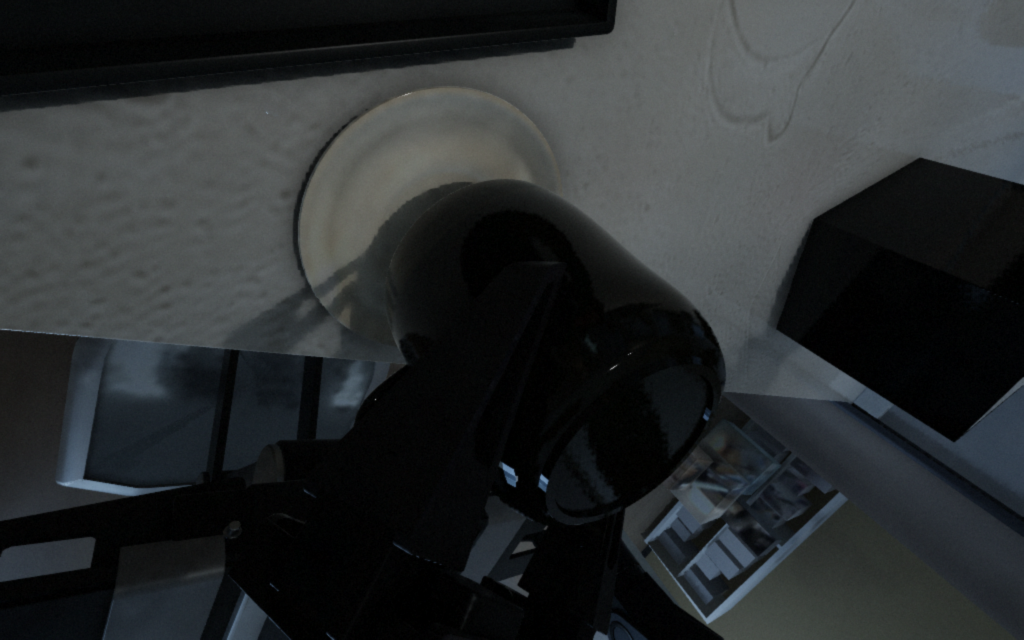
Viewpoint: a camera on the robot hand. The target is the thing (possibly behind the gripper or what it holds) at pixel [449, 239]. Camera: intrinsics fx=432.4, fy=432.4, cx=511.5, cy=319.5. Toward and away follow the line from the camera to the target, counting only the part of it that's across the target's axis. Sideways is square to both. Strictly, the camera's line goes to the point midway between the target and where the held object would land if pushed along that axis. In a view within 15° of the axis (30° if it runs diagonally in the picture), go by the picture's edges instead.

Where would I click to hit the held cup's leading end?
[491, 285]

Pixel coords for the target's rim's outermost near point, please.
[356, 135]

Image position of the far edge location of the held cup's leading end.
[538, 339]

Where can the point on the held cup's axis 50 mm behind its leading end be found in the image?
[553, 355]

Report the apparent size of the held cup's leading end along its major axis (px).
215 px

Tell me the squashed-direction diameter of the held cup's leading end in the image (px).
171 px

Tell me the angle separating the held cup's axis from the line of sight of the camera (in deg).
38 degrees

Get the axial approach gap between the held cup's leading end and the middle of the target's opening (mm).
22.2 mm

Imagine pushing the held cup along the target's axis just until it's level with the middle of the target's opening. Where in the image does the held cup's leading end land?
[469, 260]

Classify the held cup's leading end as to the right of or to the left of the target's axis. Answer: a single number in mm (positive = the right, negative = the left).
0.5

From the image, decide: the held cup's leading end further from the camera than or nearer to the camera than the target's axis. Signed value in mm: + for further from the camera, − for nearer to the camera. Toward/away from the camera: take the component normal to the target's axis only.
15.6

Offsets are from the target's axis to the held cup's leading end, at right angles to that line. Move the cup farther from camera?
No

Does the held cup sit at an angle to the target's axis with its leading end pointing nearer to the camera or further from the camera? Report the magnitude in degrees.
further, 3 degrees

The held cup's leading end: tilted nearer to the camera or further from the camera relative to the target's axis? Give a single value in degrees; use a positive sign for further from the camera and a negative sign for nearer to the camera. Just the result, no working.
3

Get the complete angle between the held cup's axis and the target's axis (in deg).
3 degrees
